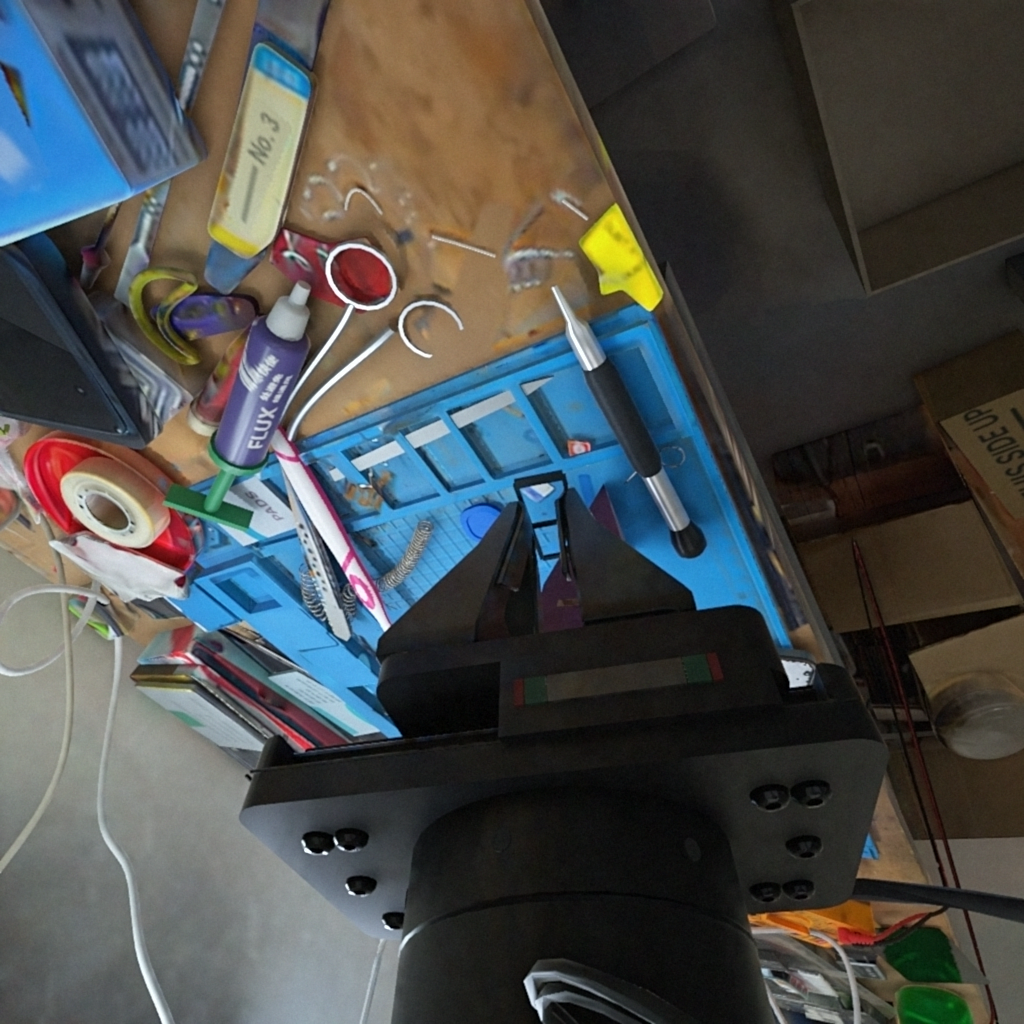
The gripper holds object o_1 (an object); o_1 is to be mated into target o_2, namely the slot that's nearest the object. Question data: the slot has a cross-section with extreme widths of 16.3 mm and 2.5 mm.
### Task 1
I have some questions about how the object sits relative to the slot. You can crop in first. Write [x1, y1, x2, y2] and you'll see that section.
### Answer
[480, 440, 700, 660]
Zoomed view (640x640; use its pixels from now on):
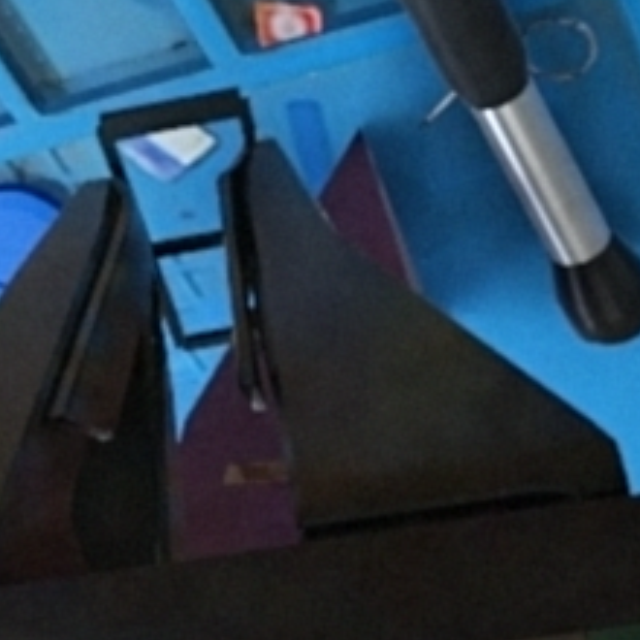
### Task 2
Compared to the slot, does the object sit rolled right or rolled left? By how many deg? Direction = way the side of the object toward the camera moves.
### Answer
12 degrees right
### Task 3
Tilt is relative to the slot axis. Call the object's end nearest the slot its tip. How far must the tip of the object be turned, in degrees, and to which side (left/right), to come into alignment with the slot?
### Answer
7 degrees, right
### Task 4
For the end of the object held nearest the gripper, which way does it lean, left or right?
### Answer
right
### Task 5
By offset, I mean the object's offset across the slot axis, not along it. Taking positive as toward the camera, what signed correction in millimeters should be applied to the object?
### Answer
-5 mm
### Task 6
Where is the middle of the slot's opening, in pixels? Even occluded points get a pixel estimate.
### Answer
[298, 469]
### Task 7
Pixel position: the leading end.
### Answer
[238, 338]
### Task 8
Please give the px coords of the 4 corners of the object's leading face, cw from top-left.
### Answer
[176, 345], [300, 323], [301, 332], [176, 353]
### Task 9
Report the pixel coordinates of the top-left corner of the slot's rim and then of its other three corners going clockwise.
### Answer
[237, 466], [363, 456], [361, 473], [234, 482]
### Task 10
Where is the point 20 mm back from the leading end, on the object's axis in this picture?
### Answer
[198, 200]
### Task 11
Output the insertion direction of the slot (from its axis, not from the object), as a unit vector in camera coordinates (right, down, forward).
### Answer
[0.37, 0.72, 0.58]
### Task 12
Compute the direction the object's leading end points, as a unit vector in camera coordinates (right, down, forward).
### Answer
[0.25, 0.76, 0.59]
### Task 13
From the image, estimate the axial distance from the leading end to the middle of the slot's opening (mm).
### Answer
27
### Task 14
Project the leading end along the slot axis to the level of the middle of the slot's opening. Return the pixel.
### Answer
[312, 493]
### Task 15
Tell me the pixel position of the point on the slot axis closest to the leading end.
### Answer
[224, 315]
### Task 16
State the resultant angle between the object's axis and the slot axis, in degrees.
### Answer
7
